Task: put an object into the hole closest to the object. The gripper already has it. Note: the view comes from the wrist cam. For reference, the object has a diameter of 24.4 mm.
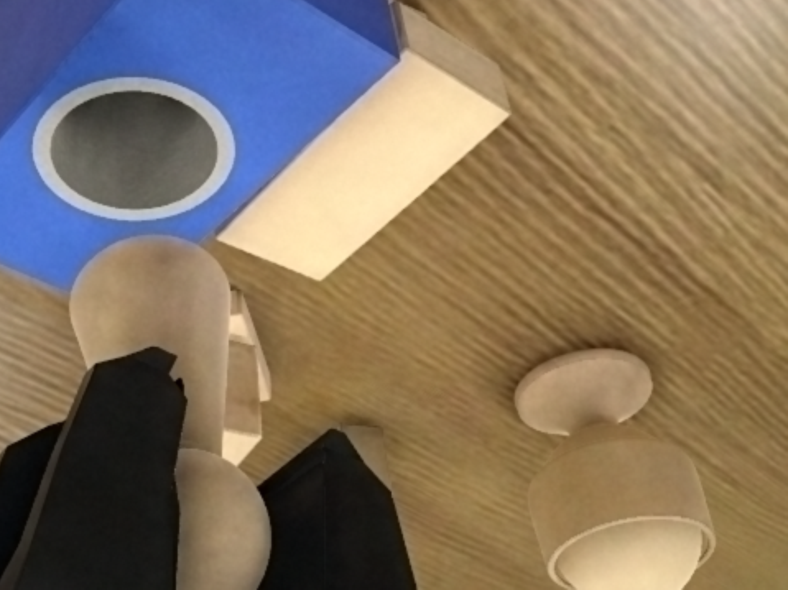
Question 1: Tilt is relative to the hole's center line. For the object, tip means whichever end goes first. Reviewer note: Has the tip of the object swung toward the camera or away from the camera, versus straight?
The tip has swung 18° away from the camera.
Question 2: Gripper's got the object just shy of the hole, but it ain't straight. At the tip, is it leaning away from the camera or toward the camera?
Away
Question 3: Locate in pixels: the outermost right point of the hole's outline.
(217, 153)
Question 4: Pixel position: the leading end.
(150, 302)
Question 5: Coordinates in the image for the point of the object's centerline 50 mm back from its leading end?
(182, 537)
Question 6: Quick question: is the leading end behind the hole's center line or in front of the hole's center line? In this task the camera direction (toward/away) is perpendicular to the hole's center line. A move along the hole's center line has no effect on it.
In front
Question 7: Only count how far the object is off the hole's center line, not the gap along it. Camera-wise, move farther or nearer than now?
Farther
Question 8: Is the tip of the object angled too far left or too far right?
Too far left
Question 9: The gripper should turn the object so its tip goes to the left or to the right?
So the tip goes to the right.
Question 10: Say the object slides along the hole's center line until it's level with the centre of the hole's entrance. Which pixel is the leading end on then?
(150, 128)
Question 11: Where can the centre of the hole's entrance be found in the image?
(134, 153)
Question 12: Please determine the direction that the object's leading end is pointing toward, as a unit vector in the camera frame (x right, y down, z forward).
[-0.15, -0.47, 0.87]
